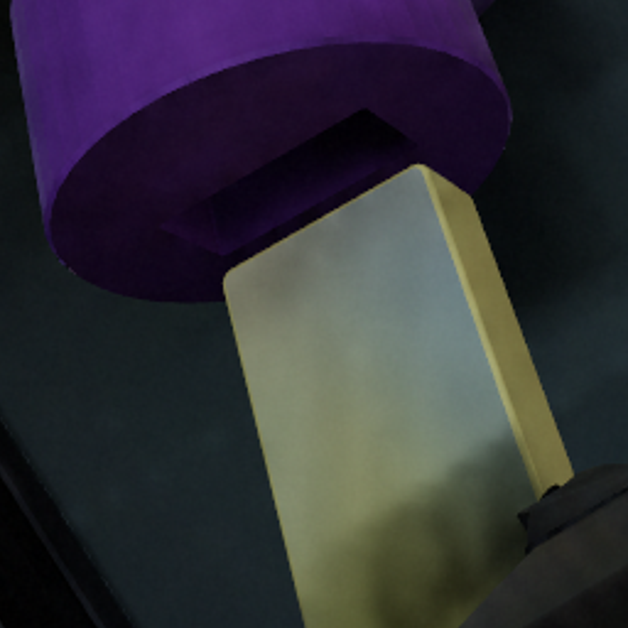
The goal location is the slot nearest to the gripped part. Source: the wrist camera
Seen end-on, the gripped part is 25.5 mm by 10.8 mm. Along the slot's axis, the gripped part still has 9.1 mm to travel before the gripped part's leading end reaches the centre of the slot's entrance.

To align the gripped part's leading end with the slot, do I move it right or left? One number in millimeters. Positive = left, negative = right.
+4.3
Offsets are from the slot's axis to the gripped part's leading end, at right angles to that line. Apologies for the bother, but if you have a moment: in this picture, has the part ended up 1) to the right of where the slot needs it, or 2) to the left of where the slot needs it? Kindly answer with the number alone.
1
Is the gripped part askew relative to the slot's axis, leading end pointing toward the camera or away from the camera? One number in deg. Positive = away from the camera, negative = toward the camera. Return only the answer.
0
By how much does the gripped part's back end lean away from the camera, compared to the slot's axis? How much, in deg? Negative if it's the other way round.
0
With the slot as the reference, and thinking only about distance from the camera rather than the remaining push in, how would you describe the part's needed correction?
Further from the camera
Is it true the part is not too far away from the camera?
Yes
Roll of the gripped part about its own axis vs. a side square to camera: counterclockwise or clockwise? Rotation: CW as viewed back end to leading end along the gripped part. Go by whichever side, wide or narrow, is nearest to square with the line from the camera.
Counterclockwise
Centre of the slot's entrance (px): [290, 185]
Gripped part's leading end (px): [345, 231]
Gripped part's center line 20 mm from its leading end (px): [399, 407]
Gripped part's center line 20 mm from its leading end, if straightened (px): [398, 408]
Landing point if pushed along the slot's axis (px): [324, 158]
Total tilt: 0°
